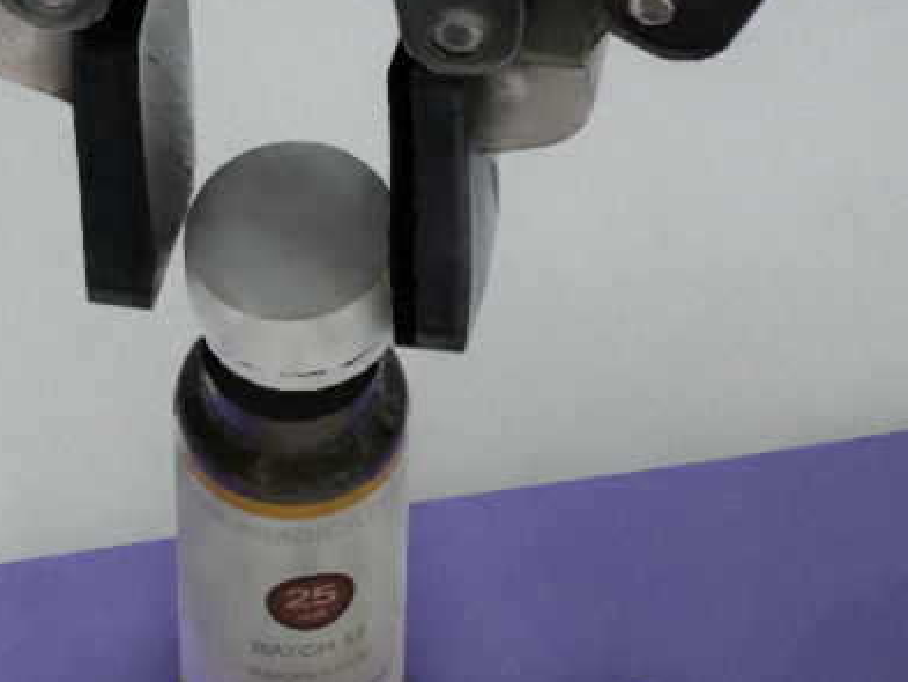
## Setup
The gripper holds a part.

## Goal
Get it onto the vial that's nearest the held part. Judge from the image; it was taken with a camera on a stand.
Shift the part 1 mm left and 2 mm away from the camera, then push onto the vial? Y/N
No. Swing the part's top 3.9° right, pivoting on its leading end. Then make that move, and push it straight on.
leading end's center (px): (301, 302)
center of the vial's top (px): (291, 345)
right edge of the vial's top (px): (383, 345)
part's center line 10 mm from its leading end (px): (294, 248)
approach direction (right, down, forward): [-0.02, 0.56, 0.83]
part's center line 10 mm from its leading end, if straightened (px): (301, 245)
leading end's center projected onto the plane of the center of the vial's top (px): (301, 363)
